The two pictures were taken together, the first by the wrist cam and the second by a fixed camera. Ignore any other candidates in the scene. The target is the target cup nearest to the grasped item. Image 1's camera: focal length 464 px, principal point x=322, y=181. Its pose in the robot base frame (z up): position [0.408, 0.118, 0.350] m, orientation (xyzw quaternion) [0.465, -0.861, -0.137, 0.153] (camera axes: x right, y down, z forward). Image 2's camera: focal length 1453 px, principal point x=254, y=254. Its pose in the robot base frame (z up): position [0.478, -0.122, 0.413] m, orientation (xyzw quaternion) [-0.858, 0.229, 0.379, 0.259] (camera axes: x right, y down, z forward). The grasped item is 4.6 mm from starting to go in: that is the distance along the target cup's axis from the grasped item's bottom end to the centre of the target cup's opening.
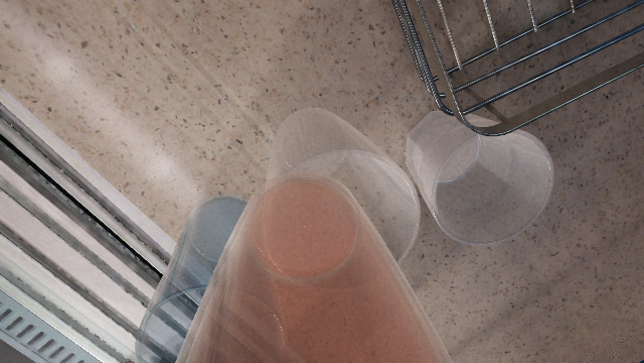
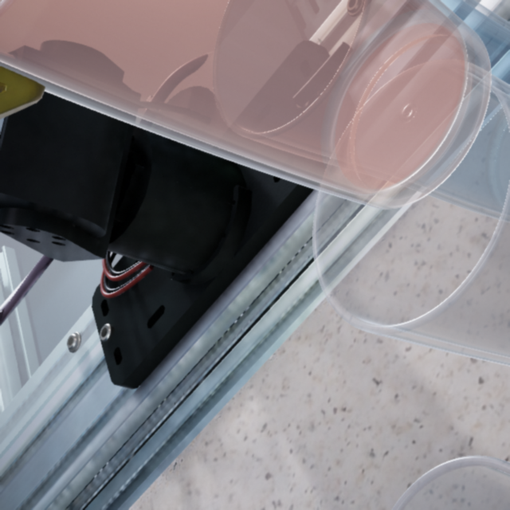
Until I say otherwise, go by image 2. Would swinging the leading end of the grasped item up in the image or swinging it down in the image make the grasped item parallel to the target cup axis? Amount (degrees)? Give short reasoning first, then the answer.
Leading end at x=416, y=116
50 mm back along its center line: x=288, y=43
If it were straight, that would be at x=285, y=55
The difference has a component of 12.5 px up in the image
At about 3.74 px/mm, that's 12.5 / 3.74 = 3.3 mm
Its rear end leans asin(3.3 / 50) = 4° that way, so its leading end points down in the image
Answer: 4° up
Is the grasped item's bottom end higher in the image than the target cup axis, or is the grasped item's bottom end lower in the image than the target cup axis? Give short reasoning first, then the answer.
Leading end at x=416, y=116, target cup at x=406, y=193
Gap along the axis ≈ 4.6 mm
Pushed straight in, it lands at x=427, y=121
Its miss has a component of 74.4 px up in the image
Scale that way ≈ 3.46 px/mm
Offset = 74.4 / 3.46 = 21.5 mm
Answer: higher
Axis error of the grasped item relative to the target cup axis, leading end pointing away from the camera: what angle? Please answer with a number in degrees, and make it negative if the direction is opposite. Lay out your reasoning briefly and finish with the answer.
If it were straight, the grasped item would be seen about 51° from end-on
It's seen about 53° from end-on
Its rear end leans 53 - 51 = 2° away from the camera, so its leading end points towards the camera
Answer: -2
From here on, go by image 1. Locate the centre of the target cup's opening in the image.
x=343, y=225
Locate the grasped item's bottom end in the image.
x=302, y=224
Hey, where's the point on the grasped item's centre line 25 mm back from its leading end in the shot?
x=304, y=250
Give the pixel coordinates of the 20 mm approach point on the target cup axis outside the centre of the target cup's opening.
x=350, y=245
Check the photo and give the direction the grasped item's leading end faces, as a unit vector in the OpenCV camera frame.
[-0.07, -0.38, 0.92]
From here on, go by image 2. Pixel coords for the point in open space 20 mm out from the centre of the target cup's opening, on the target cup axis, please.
x=356, y=172
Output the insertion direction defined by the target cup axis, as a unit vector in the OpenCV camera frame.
[0.77, 0.27, 0.58]
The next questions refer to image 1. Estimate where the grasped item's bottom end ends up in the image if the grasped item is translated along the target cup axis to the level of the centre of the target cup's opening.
x=301, y=220
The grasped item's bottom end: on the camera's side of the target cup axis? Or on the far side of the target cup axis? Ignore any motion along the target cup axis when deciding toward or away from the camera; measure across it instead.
camera's side
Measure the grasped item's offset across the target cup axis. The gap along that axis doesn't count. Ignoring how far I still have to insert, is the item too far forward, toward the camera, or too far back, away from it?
It's too far forward.
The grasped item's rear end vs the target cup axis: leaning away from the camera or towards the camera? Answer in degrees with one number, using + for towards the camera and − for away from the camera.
+1
